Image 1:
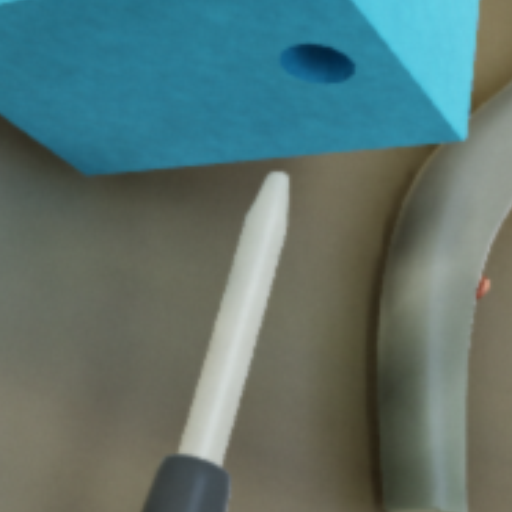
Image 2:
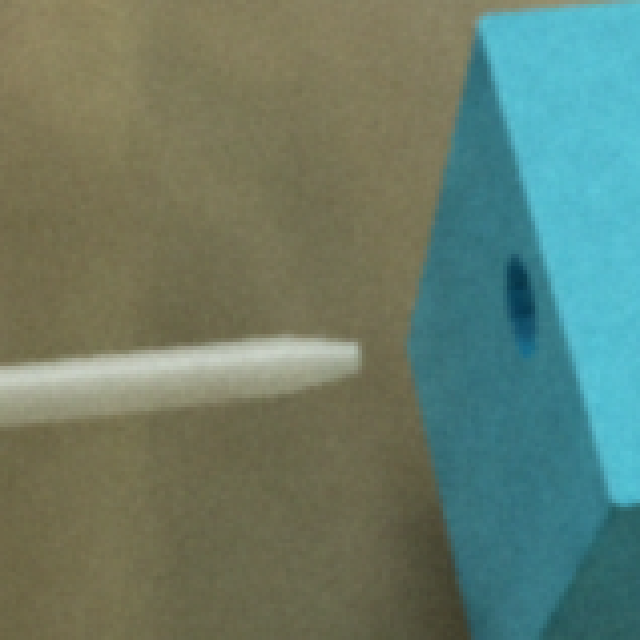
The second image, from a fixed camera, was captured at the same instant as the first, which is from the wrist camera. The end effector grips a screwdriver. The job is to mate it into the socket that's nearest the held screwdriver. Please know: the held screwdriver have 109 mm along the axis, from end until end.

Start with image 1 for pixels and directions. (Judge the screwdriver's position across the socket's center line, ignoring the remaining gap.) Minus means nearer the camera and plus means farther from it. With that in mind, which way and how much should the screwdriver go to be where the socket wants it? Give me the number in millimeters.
-2.5 mm

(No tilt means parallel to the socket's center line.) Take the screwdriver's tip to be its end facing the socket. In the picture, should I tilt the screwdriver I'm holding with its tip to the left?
Yes

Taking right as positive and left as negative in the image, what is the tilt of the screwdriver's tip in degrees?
4.8°

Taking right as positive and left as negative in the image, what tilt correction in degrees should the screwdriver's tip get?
-4.8°

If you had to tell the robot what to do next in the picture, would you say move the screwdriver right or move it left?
I'd say move it right.
